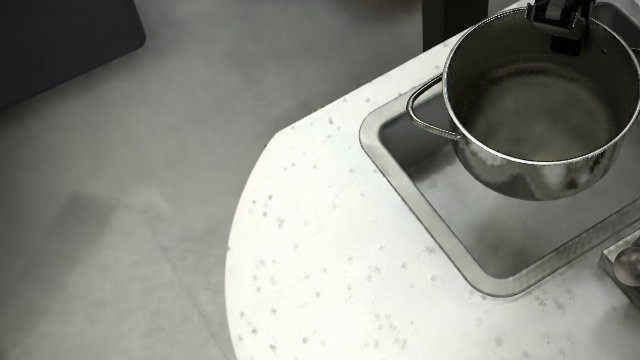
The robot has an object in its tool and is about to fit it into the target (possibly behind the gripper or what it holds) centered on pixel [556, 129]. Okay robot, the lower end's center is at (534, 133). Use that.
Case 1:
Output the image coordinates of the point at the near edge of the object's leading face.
(524, 197)
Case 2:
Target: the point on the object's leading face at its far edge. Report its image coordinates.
(543, 74)
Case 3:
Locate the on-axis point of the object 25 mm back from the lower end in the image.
(537, 113)
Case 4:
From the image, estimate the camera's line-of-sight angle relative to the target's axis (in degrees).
35.8
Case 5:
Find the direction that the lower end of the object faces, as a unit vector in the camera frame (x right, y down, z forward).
[0.10, 0.52, 0.85]
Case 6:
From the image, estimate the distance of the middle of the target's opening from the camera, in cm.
79.6 cm
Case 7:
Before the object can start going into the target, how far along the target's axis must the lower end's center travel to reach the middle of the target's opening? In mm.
33.4 mm
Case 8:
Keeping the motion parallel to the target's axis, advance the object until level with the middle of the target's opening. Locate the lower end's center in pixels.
(531, 160)
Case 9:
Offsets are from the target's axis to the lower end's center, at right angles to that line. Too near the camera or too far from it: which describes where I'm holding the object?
Too near the camera.
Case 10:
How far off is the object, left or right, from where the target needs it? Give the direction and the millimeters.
15.0 mm left
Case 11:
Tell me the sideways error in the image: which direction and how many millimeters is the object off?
Left, 15.0 mm
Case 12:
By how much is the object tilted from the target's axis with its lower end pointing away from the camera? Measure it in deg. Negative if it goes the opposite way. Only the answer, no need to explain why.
+1.2
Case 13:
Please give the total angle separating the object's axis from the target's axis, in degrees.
1.2
